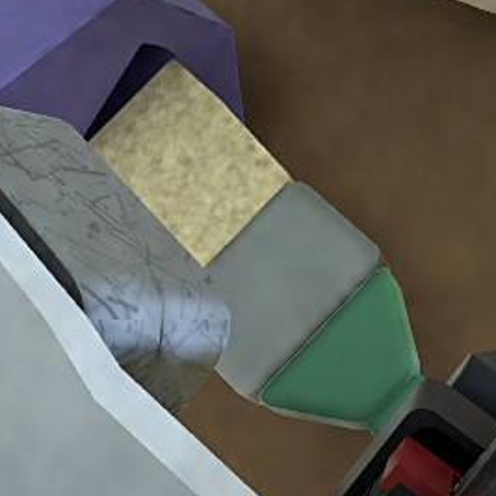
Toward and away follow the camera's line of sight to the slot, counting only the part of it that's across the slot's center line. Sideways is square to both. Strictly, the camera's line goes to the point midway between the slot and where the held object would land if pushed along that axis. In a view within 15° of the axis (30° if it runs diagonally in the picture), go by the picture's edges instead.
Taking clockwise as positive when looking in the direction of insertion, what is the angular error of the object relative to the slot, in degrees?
21°

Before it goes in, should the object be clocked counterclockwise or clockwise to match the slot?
counterclockwise

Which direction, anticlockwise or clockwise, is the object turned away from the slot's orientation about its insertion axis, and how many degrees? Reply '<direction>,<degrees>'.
clockwise,21
